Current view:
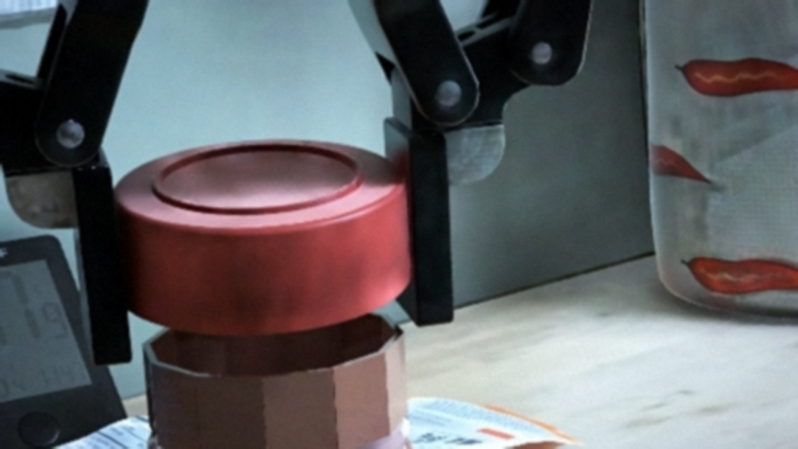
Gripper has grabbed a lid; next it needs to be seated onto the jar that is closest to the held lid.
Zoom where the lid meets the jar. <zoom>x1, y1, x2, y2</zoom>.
<zoom>0, 29, 420, 449</zoom>
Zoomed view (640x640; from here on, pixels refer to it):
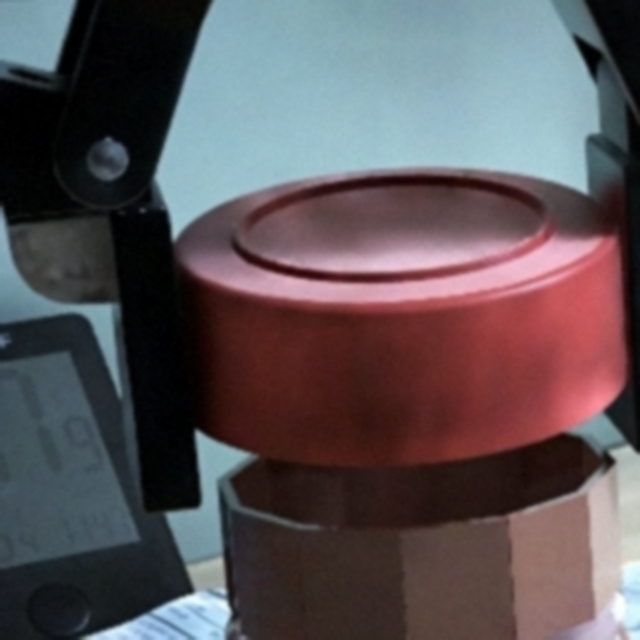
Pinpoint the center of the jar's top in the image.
(416, 469)
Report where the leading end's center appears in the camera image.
(402, 379)
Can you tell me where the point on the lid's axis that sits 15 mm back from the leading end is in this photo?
(395, 265)
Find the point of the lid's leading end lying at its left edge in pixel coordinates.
(173, 394)
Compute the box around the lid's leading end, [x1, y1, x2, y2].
[174, 303, 627, 468]
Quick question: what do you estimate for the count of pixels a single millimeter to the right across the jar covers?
8.0
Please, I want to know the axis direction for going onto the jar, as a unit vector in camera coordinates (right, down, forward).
[0.06, 0.97, 0.23]
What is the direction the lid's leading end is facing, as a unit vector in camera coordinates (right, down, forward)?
[0.03, 0.94, 0.33]
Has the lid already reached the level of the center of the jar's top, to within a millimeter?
no
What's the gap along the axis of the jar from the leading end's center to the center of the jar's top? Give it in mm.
11.7 mm
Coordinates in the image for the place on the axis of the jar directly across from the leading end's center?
(409, 379)
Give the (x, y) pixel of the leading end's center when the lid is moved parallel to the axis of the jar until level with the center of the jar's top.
(409, 469)
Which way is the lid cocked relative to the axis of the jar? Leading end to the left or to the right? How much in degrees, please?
1 degree left
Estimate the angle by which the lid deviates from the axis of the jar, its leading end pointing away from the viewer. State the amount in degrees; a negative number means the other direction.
+6
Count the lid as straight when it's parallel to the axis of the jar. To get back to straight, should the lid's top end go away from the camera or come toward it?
Away
